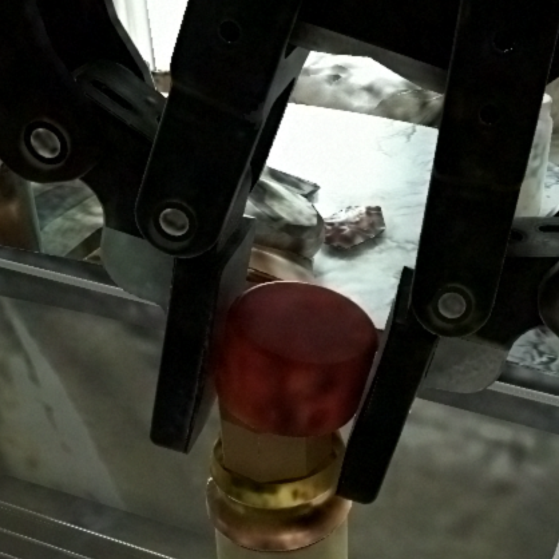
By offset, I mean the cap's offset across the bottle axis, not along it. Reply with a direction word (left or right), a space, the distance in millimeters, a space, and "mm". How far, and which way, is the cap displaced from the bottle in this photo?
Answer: right 2.3 mm

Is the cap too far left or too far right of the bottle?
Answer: right

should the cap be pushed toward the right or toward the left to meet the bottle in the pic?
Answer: toward the left

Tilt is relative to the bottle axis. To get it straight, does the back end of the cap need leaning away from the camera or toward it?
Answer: Away from the camera

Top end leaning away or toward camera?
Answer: toward

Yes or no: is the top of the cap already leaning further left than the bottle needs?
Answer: no

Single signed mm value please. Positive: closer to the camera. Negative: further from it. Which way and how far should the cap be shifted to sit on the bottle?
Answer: -2.2

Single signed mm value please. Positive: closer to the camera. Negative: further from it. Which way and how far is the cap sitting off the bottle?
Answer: 2.2

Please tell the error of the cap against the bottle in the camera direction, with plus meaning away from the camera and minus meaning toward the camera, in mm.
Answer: -2.2 mm
